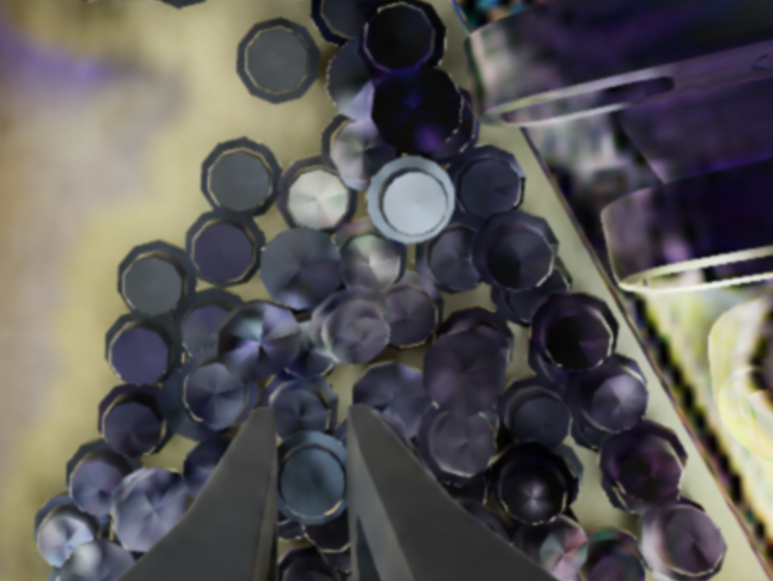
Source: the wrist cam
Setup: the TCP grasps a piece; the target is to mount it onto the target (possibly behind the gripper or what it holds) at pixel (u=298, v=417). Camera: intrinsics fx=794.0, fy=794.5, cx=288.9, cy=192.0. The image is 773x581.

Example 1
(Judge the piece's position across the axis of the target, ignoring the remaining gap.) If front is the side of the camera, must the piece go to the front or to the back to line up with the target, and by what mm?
To the front, 5.7 mm.
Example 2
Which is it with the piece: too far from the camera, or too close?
Too far from the camera, 5.7 mm.
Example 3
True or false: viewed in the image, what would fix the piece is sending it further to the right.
False
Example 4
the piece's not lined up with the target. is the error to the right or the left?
to the right
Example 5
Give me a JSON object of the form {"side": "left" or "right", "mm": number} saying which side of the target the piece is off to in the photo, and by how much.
{"side": "right", "mm": 1.6}
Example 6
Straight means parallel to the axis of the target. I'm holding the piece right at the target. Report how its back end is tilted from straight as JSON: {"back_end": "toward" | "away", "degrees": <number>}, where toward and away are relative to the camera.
{"back_end": "toward", "degrees": 17.8}
